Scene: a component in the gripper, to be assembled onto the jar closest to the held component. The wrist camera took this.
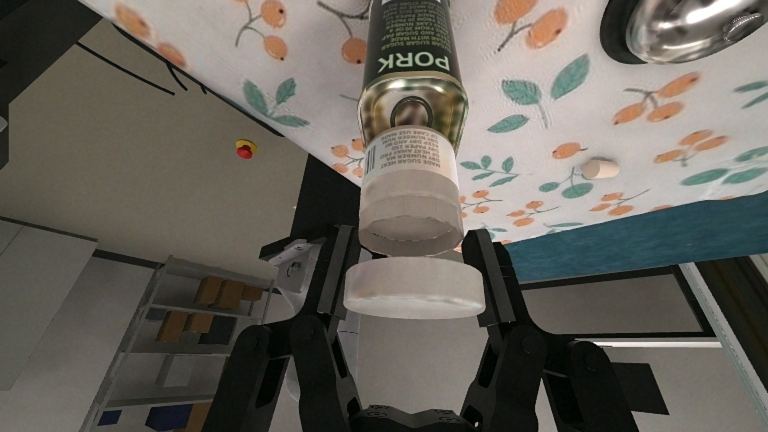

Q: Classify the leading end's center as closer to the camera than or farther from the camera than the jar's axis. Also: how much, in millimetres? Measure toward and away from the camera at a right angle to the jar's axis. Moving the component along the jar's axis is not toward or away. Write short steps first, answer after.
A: Leading end at (412, 278), jar at (409, 240)
Gap along the axis ≈ 18.6 mm
Pushed straight on, it lands at (411, 237)
Its miss has a component of 3.0 px closer to the camera
Scale that way ≈ 0.88 px/mm
Offset = 3.0 / 0.88 = 3.4 mm
Answer: Closer, 3.4 mm

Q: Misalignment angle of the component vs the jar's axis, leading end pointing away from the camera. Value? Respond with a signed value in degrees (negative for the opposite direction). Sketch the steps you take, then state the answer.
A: Leading end at (412, 278)
10 mm back along its center line: (412, 303)
If it were straight, that would be at (412, 303)
The difference has a component of 0.0 px farther from the camera
At about 0.46 px/mm, that's 0.0 / 0.46 = 0.0 mm
Its rear end leans asin(0.0 / 10) = 0° that way
Answer: 0

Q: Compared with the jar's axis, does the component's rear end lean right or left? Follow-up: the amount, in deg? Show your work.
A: Leading end at (412, 278)
10 mm back along its center line: (412, 303)
If it were straight, that would be at (412, 303)
The difference has a component of 0.3 px left
At about 2.52 px/mm, that's 0.3 / 2.52 = 0.1 mm
Its rear end leans asin(0.1 / 10) = 1° that way, so its leading end points right
Answer: Left, 1 degree

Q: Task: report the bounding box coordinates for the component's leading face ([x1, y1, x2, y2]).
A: [346, 256, 482, 292]
